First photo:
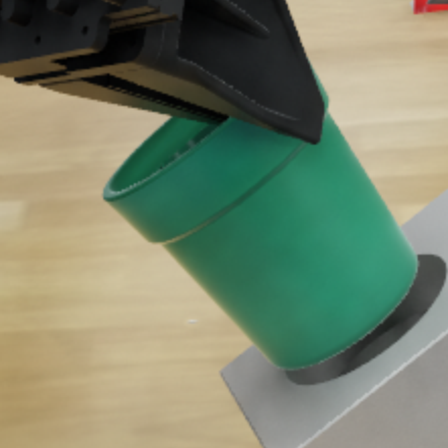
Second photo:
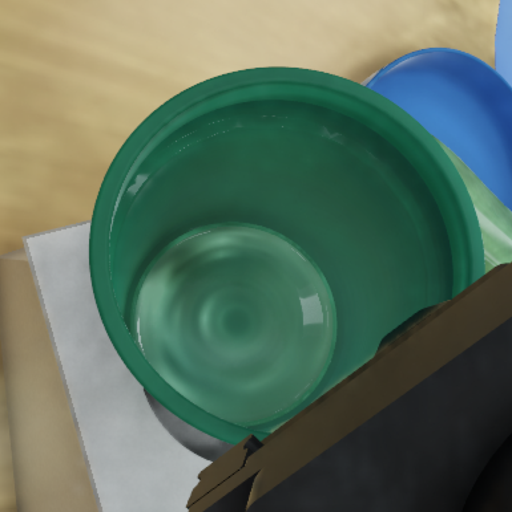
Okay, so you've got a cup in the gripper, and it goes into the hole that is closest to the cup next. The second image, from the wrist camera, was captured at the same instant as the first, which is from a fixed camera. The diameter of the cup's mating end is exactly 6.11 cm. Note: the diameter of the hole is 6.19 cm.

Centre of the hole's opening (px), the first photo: (363,318)
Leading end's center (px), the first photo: (347,314)
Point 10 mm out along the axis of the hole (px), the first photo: (346,294)
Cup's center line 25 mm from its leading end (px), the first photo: (302,256)
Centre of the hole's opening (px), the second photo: (255,350)
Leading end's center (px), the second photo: (236,322)
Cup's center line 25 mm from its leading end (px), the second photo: (250,304)
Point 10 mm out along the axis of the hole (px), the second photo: (262,346)
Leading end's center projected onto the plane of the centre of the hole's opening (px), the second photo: (235,323)
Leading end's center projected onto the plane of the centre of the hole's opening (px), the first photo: (349,316)
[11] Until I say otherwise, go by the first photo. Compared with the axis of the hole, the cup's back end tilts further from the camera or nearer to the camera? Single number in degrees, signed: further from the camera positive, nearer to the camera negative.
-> 2
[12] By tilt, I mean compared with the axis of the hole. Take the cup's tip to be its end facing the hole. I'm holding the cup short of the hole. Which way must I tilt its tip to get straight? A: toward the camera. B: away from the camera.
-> B
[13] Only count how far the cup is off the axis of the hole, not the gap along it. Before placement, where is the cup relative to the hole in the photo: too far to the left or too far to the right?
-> It's too far to the left.
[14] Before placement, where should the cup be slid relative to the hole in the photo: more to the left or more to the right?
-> It should be slid more to the right.
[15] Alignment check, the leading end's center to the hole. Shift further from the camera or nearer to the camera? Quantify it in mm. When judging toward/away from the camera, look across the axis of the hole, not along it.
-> Nearer, 8.6 mm
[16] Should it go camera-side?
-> Yes.
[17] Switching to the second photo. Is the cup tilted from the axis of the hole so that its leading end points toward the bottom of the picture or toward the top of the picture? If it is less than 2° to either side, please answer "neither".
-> neither
